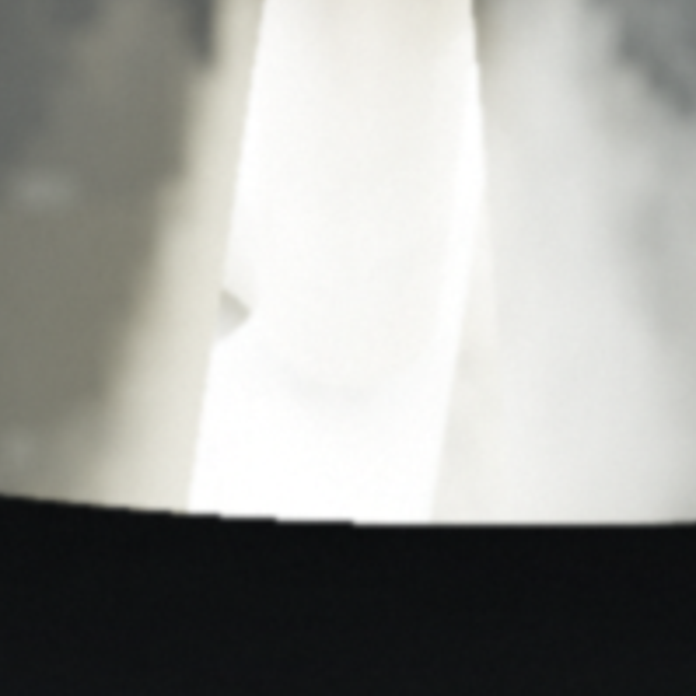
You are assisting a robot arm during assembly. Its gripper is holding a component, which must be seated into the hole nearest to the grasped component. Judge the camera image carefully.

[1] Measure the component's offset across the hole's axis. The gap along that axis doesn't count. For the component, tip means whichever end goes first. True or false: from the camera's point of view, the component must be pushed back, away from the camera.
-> True
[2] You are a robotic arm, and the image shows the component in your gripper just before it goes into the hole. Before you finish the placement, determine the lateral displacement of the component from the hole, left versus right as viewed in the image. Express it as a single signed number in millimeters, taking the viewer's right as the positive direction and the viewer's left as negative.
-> +8.8 mm
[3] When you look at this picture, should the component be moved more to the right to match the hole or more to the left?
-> left
